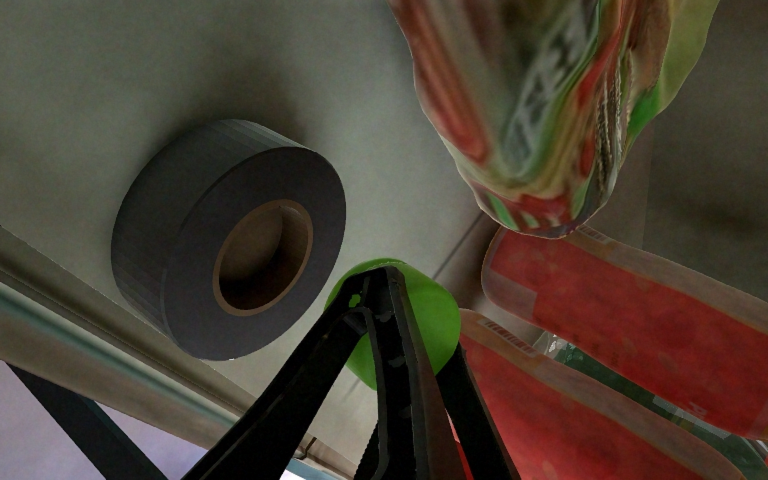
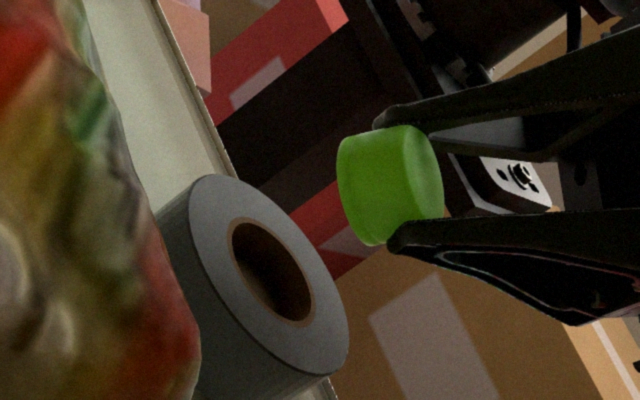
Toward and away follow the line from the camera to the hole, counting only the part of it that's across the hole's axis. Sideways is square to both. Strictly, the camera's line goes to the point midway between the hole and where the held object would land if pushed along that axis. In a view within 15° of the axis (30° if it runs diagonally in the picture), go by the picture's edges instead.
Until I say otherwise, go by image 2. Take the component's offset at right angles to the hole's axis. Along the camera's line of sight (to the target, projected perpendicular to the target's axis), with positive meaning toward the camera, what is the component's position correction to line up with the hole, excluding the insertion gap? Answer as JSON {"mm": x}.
{"mm": -2.9}

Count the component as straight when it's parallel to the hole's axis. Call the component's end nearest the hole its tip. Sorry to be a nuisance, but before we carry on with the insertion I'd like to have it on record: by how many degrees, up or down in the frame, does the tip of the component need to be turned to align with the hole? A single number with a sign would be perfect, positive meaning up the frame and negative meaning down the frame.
-21°

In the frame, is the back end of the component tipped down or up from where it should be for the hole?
down

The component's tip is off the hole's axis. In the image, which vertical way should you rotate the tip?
Down

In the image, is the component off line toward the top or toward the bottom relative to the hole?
Toward the top
